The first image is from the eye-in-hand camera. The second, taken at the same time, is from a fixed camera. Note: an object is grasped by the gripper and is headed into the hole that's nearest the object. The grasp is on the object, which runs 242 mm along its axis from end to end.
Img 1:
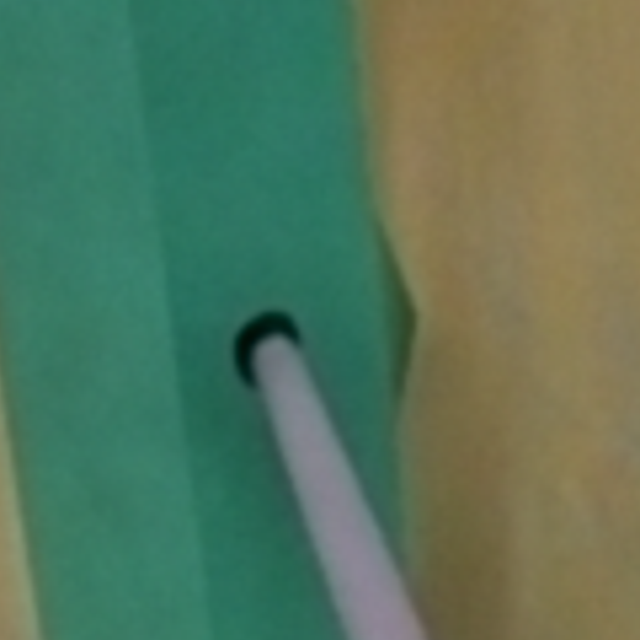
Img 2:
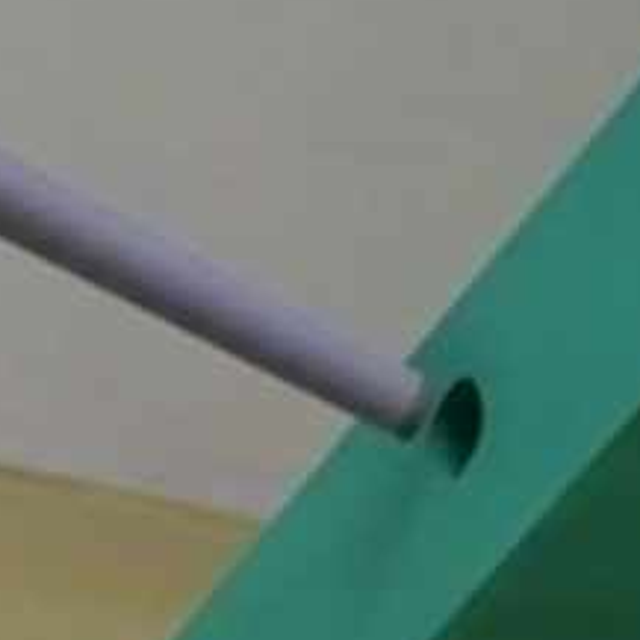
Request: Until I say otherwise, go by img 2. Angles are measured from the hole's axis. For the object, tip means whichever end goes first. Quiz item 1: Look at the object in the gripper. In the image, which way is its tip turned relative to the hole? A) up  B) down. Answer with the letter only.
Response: B
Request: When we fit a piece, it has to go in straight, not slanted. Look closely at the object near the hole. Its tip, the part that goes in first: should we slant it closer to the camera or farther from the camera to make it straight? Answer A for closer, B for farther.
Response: B
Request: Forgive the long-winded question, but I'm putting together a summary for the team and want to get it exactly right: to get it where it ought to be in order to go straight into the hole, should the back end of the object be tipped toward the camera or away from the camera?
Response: Toward
